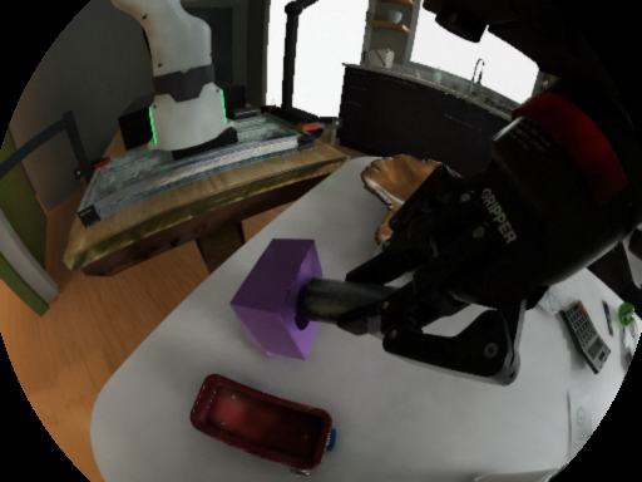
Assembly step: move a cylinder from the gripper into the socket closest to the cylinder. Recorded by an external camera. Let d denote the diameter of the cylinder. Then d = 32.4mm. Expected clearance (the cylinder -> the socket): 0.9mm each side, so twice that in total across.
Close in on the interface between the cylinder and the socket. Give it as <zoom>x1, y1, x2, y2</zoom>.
<zoom>250, 220, 380, 350</zoom>
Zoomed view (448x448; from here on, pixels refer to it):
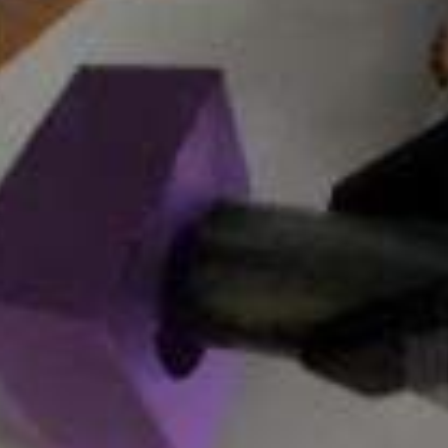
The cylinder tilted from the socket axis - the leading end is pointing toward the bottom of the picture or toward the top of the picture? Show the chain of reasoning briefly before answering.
Leading end at (208, 269)
30 mm back along its center line: (348, 291)
If it were straight, that would be at (346, 283)
The difference has a component of 6.7 px toward the bottom of the picture
At about 4.86 px/mm, that's 6.7 / 4.86 = 1.4 mm
Its tail end leans asin(1.4 / 30) = 3° that way, so its leading end points toward the top of the picture
So: Up
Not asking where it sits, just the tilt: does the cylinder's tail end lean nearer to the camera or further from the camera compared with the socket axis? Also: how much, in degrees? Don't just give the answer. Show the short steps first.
If it were straight, the cylinder would be seen about 69° from end-on
It's seen about 76° from end-on
Its tail end leans 76 - 69 = 7° further from the camera, so its leading end points nearer to the camera
So: 7 degrees further
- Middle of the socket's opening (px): (189, 301)
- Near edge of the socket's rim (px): (155, 298)
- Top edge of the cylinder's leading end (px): (220, 195)
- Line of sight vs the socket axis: 68 degrees
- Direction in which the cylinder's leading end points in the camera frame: [-0.97, -0.10, 0.22]
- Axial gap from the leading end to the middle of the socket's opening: 2.7 mm
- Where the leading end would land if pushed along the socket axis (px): (196, 268)
